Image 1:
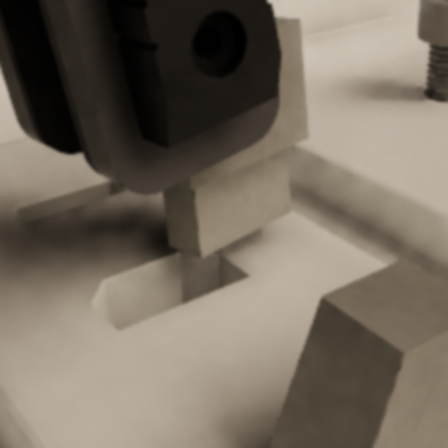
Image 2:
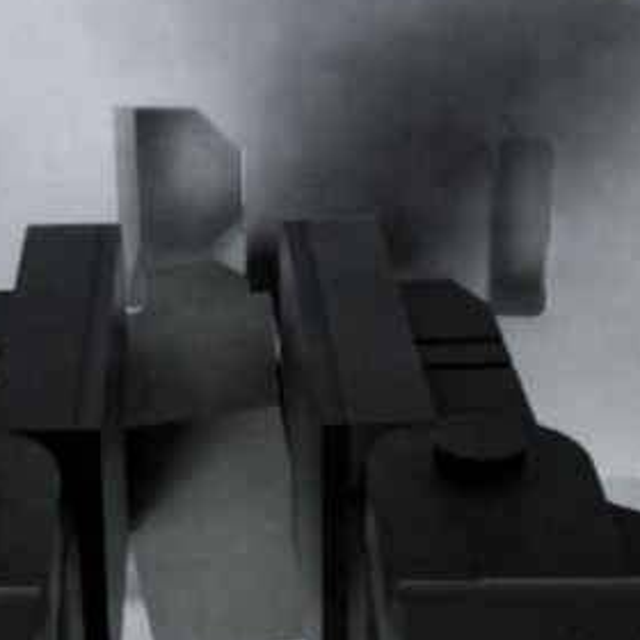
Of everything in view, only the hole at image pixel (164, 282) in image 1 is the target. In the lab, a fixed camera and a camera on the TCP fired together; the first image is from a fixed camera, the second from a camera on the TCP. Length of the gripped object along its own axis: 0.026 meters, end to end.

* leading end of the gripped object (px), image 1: x=226, y=226
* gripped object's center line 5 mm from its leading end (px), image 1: x=222, y=190
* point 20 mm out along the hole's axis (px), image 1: x=158, y=131
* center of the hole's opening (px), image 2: x=181, y=211
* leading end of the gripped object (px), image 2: x=209, y=348
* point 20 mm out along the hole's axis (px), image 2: x=153, y=347
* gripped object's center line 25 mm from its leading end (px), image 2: x=216, y=530
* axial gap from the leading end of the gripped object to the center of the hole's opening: 3.1 mm
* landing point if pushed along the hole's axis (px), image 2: x=212, y=328
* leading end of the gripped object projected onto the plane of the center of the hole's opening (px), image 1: x=226, y=246
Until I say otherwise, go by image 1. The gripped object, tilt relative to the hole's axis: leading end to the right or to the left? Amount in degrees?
right, 5 degrees
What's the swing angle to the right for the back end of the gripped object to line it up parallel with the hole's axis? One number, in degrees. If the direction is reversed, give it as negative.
5
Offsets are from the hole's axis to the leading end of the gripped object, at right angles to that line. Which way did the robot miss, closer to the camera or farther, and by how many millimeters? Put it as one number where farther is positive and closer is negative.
+8.1 mm
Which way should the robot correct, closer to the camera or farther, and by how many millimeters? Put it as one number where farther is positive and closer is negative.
-8.1 mm
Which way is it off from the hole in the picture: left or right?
Right
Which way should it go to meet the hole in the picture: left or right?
Left
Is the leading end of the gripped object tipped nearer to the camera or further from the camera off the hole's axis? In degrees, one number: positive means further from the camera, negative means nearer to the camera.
-5
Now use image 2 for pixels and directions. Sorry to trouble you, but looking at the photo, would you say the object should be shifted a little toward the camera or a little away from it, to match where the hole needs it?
toward
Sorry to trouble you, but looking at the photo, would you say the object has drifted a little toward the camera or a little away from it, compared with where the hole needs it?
away
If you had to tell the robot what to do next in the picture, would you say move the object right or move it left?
I'd say move it left.
